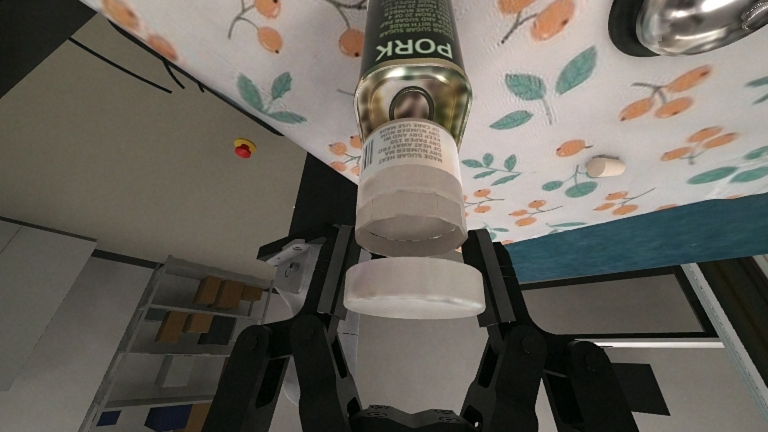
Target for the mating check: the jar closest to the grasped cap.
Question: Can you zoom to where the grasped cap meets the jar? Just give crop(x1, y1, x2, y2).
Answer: crop(300, 110, 540, 350)
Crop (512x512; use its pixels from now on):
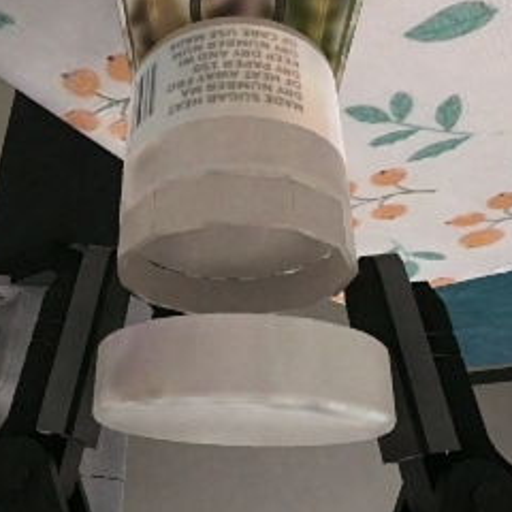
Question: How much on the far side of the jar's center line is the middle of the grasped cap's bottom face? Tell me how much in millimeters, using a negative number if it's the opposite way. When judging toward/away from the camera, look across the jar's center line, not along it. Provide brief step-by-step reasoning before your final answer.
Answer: Leading end at (239, 358), jar at (234, 277)
Gap along the axis ≈ 15.7 mm
Pushed straight on, it lands at (237, 284)
Its miss has a component of 6.4 px further from the camera
Scale that way ≈ 1.9 px/mm
Offset = 6.4 / 1.9 = 3.4 mm
Answer: 3.4
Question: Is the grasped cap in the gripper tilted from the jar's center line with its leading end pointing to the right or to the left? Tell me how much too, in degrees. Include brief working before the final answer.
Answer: Leading end at (239, 358)
10 mm back along its center line: (239, 412)
If it were straight, that would be at (240, 412)
The difference has a component of 0.7 px to the left
At about 5.38 px/mm, that's 0.7 / 5.38 = 0.1 mm
Its rear end leans asin(0.1 / 10) = 1° that way, so its leading end points to the right
Answer: 1° right
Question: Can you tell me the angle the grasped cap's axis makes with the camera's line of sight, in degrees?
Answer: 75
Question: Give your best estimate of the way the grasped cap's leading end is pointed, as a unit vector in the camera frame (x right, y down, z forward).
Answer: [0.04, -0.88, 0.47]
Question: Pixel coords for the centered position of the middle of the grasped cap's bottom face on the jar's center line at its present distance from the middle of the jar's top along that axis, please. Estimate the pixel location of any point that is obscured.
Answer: (235, 354)
